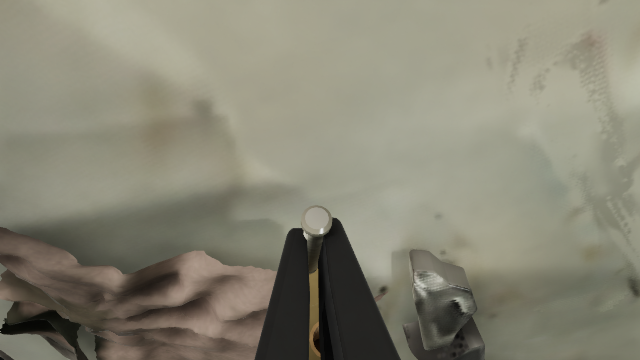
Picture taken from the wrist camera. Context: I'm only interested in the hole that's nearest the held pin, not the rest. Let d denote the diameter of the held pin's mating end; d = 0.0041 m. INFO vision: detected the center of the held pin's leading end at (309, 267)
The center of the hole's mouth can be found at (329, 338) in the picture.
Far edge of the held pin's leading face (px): (311, 259)
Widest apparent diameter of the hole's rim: 35 px
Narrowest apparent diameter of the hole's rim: 33 px
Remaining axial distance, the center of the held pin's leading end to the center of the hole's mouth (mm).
Hard to tell when looking along the axis: probably 14 to 28 mm. A look from the side would help.
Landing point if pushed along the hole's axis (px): (303, 299)
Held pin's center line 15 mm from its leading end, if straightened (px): (313, 239)
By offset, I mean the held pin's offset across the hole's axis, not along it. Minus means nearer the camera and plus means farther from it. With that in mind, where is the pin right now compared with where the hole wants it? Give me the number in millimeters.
+8 mm
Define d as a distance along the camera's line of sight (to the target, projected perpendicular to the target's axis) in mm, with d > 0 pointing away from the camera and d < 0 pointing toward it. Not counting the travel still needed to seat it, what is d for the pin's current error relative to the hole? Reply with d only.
8
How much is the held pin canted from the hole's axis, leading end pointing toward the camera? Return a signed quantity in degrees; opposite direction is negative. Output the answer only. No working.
-5.5
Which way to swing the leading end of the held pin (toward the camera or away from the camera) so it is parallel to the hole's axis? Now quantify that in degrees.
5.5° toward
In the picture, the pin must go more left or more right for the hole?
More right
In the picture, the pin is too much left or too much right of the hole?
Too much left
